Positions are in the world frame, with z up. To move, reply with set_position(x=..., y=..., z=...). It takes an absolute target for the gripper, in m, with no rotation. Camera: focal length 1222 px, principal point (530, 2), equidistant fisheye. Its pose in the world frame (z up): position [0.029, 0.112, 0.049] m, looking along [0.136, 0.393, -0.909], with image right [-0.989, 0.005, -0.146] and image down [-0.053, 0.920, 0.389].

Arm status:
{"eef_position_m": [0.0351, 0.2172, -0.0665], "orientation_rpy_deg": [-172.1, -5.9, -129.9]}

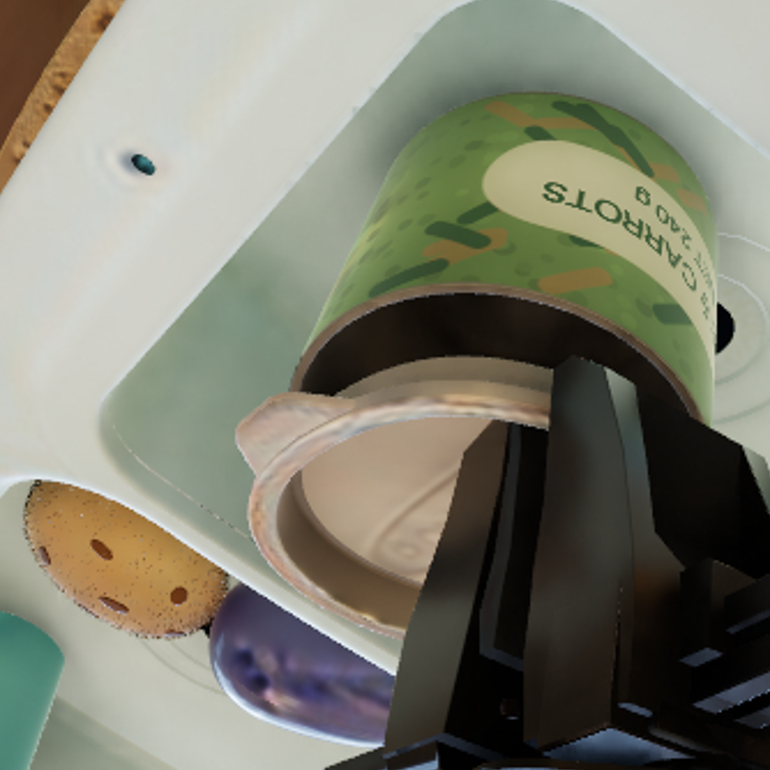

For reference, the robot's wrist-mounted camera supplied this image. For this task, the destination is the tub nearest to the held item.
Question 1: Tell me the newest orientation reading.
[-172.1, -5.9, -129.9]
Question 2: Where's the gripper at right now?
[0.0351, 0.2172, -0.0665]
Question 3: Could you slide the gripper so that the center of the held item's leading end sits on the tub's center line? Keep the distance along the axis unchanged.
set_position(x=0.0346, y=0.2171, z=-0.0665)
